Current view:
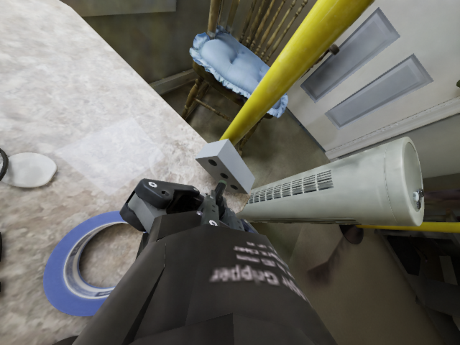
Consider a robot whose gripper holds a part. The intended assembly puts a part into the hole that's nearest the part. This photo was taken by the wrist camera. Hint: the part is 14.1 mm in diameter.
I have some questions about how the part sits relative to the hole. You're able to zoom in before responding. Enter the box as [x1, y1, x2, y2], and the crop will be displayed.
[180, 130, 280, 230]
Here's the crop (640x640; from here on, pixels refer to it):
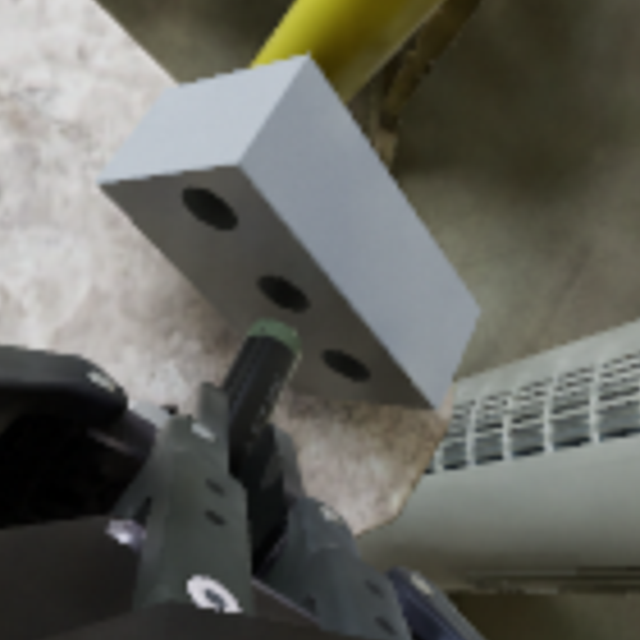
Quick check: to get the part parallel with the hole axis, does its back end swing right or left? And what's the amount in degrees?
2° left
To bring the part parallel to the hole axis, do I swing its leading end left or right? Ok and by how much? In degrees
2° right
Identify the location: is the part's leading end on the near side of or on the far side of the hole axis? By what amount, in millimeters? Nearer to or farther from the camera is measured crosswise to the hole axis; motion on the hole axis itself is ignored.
Can't tell exactly from this view: somewhere between 12 mm to the near side and 0 mm. A closer look or another angle would help.
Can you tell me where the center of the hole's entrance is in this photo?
(283, 293)
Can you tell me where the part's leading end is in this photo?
(278, 335)
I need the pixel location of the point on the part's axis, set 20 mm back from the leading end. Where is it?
(247, 397)
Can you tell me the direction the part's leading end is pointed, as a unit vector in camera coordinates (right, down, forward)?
[0.32, -0.65, 0.69]
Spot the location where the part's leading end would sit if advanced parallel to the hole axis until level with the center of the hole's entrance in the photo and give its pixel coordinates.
(302, 291)
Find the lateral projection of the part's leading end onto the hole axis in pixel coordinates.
(258, 337)
